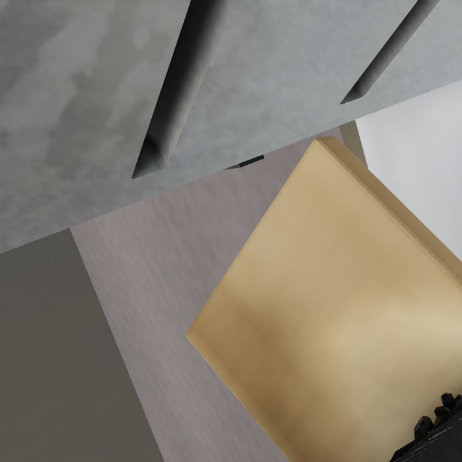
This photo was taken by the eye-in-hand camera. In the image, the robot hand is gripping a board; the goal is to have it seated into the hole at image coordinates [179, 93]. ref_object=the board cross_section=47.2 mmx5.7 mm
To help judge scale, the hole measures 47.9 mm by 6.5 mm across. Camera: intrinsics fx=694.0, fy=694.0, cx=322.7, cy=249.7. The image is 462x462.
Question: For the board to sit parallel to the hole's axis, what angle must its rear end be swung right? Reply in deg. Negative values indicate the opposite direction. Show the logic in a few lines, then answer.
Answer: Leading end at (251, 243)
30 mm back along its center line: (375, 378)
If it were straight, that would be at (343, 402)
The difference has a component of 38.6 px right
At about 6.36 px/mm, that's 38.6 / 6.36 = 6.1 mm
Its rear end leans asin(6.1 / 30) = 12° that way, so its leading end points left
Final answer: -12
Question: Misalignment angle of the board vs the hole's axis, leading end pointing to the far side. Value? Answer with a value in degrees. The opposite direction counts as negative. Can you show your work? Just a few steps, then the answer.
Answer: If it were straight, the board would be seen about 79° from end-on
It's seen about 71° from end-on
Its rear end leans 79 - 71 = 8° to the near side, so its leading end points to the far side
Final answer: +8
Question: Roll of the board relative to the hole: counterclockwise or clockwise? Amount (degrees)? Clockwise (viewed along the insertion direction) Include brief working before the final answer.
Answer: Across its leading end, its midline runs from (193, 330) to (324, 134)
Matched to the hole, that would run from (231, 309) to (280, 150)
So it's rolled about 23° clockwise
Final answer: 23° clockwise
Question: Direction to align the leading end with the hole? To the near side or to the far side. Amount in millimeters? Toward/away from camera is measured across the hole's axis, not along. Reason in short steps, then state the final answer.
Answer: Leading end at (251, 243), hole at (179, 93)
Gap along the axis ≈ 18.0 mm
Pushed straight in, it lands at (199, 152)
Its miss has a component of 61.2 px to the far side
Scale that way ≈ 2.49 px/mm
Offset = 61.2 / 2.49 = 24.6 mm
Final answer: 24.6 mm to the near side
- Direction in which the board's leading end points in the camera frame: [-0.66, -0.70, 0.26]
